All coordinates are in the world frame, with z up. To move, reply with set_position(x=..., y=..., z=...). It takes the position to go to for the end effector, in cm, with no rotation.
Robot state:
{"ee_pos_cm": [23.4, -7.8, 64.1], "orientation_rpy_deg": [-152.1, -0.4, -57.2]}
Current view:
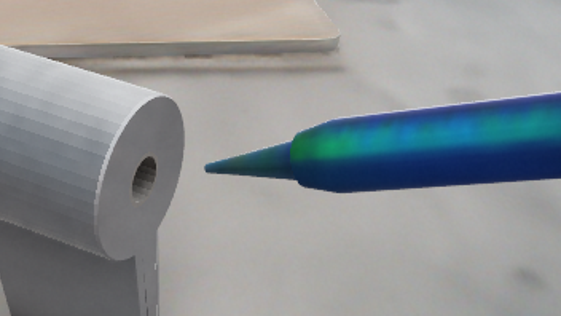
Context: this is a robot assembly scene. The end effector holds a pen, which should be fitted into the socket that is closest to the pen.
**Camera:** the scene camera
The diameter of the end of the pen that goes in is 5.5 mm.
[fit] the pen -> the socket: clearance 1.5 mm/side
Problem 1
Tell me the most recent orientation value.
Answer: [-152.1, -0.4, -57.2]
